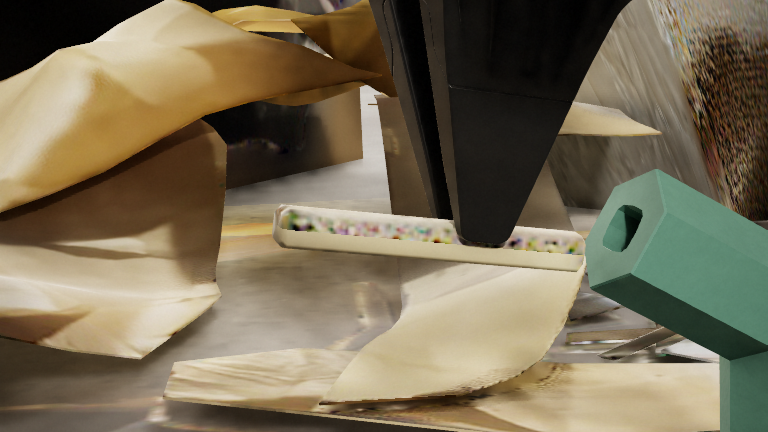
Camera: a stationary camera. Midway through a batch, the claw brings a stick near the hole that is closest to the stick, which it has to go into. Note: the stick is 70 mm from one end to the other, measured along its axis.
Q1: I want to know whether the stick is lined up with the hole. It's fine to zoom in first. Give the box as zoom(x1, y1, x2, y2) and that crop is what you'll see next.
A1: zoom(410, 80, 680, 350)
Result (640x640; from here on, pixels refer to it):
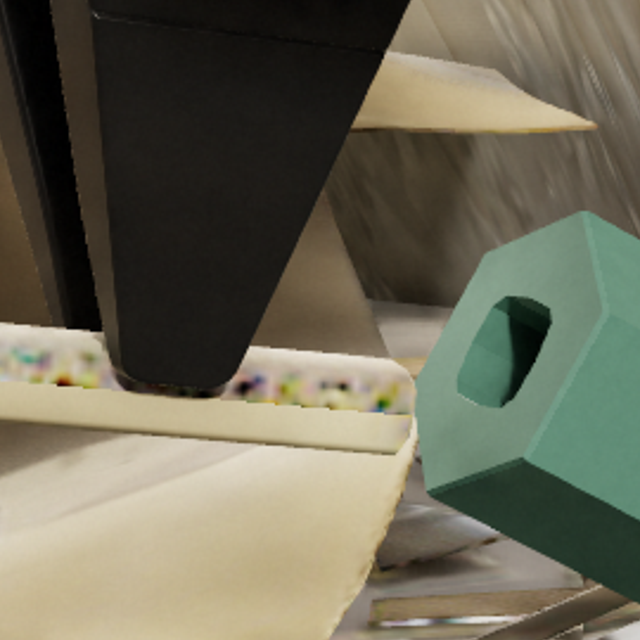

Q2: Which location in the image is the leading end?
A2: (396, 407)

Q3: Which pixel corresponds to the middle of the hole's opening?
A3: (503, 351)

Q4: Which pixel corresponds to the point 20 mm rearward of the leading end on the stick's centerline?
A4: (204, 390)

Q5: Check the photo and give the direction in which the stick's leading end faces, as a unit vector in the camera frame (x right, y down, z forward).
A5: [0.94, 0.09, 0.32]

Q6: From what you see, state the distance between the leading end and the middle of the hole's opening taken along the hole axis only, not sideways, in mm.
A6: 5.8

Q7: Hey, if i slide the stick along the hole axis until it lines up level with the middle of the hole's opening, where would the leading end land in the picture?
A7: (444, 432)

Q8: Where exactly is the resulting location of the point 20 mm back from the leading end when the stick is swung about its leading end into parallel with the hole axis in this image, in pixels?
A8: (226, 318)

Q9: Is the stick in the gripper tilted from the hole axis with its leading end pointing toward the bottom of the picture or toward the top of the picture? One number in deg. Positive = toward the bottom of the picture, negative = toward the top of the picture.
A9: -20

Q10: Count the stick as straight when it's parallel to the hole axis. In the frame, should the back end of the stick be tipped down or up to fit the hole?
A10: up

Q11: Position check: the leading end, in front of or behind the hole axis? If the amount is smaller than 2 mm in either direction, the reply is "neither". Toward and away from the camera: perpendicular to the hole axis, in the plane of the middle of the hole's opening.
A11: Behind

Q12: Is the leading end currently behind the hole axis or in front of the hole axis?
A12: Behind
